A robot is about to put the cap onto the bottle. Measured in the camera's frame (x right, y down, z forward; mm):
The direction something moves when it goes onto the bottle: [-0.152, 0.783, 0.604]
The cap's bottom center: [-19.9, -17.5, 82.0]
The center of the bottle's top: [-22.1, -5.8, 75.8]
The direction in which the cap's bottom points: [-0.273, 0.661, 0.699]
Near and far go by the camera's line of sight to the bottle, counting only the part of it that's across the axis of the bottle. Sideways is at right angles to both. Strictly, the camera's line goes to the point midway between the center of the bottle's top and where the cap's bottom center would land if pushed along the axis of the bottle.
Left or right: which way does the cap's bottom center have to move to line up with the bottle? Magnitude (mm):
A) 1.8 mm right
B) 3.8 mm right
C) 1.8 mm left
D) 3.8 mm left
D

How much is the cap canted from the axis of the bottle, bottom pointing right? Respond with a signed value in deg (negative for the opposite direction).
-5

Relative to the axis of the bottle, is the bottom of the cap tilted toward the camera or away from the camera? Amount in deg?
10° away

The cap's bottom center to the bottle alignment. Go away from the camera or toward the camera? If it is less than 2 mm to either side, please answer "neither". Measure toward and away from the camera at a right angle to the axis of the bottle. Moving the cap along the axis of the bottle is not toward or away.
Toward
